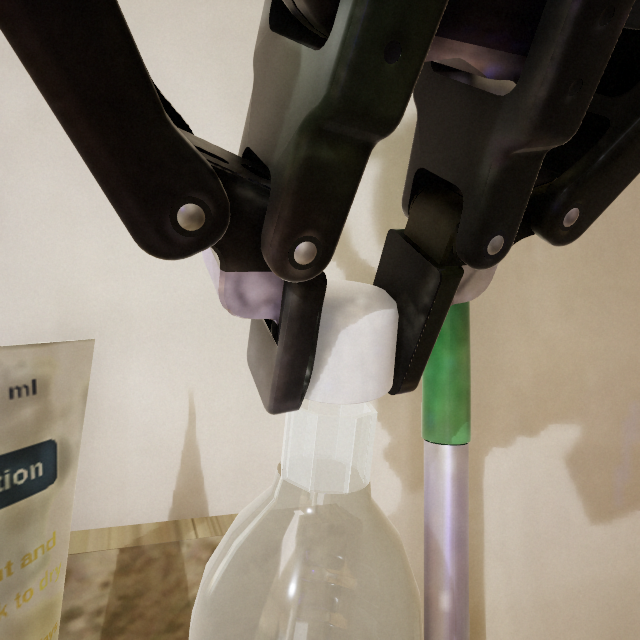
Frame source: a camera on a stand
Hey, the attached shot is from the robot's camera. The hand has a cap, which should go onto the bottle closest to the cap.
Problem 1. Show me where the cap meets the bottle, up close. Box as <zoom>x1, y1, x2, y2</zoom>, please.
<zoom>230, 270, 440, 480</zoom>
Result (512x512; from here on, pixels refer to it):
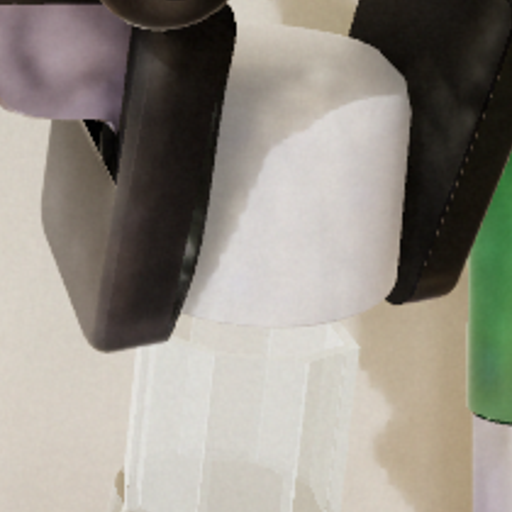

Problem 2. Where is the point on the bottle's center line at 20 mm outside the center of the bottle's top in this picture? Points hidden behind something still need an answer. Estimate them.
x=268, y=134

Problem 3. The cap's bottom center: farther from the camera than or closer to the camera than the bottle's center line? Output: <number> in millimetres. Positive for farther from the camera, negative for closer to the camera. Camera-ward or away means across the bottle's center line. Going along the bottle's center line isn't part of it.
0.7

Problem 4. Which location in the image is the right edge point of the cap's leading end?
x=396, y=274

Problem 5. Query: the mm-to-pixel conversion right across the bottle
9.7

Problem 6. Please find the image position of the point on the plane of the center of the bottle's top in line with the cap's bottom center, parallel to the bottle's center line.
x=249, y=324

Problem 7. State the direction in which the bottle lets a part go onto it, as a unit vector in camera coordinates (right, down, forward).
[-0.11, 0.99, 0.09]

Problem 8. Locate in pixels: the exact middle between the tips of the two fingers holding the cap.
x=247, y=268

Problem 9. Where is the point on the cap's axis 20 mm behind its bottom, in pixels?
x=268, y=76

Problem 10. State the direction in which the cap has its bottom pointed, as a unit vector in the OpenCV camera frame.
[-0.05, 0.95, 0.31]

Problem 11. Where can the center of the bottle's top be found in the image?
x=247, y=326

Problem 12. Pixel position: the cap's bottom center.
x=255, y=262

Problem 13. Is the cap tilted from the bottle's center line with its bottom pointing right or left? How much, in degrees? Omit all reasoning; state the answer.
right, 2 degrees

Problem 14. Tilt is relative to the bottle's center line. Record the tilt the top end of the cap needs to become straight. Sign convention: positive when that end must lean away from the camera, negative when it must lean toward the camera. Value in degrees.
13°

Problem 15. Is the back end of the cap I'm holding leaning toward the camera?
Yes.

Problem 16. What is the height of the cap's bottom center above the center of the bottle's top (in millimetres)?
6.5 mm
